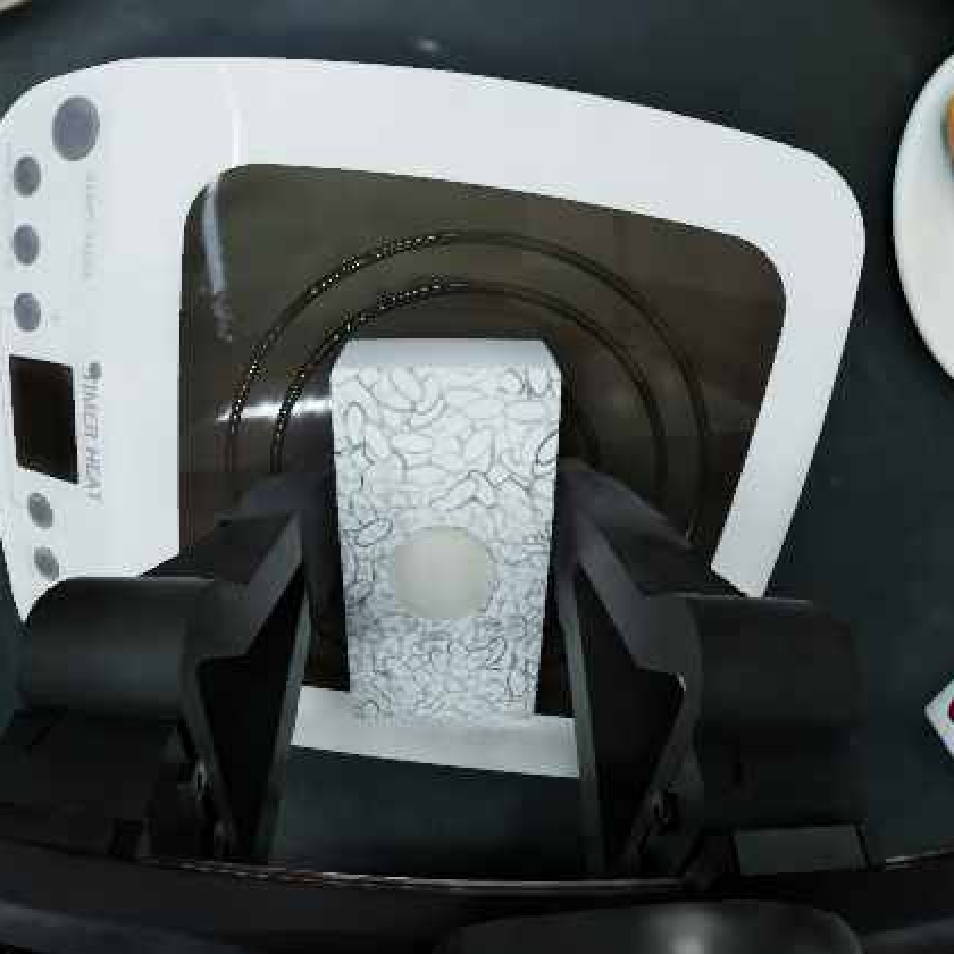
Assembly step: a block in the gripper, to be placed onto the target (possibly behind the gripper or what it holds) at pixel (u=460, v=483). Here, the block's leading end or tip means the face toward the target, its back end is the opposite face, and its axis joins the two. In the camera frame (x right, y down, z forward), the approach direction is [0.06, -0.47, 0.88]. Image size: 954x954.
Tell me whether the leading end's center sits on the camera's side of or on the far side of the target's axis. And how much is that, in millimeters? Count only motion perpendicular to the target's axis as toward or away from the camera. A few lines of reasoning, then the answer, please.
Leading end at (445, 515), target at (460, 483)
Gap along the axis ≈ 0.5 mm
Pushed straight on, it lands at (445, 514)
Its miss has a component of 31.1 px away from the camera
Scale that way ≈ 4.63 px/mm
Offset = 31.1 / 4.63 = 6.7 mm
Answer: 6.7 mm to the far side

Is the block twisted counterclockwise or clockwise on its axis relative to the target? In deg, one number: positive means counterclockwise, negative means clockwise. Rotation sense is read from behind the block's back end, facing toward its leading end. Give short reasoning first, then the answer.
Across its leading end, its midline runs from (353, 514) to (537, 516)
Matched to the target, that would run from (354, 503) to (535, 527)
So it's rolled about 8° counterclockwise
Answer: 8

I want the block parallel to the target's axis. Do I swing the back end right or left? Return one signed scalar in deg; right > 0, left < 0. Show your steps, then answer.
Leading end at (445, 515)
20 mm back along its center line: (445, 565)
If it were straight, that would be at (444, 565)
The difference has a component of 0.4 px right
At about 5.74 px/mm, that's 0.4 / 5.74 = 0.1 mm
Its back end leans asin(0.1 / 20) = 0° that way
Answer: 0

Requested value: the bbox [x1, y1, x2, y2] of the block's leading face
[345, 339, 546, 659]

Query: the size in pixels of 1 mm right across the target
5.1

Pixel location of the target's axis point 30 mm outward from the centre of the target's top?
(462, 558)

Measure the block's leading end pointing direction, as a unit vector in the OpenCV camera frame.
[0.06, -0.47, 0.88]

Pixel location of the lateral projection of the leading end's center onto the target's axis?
(460, 484)
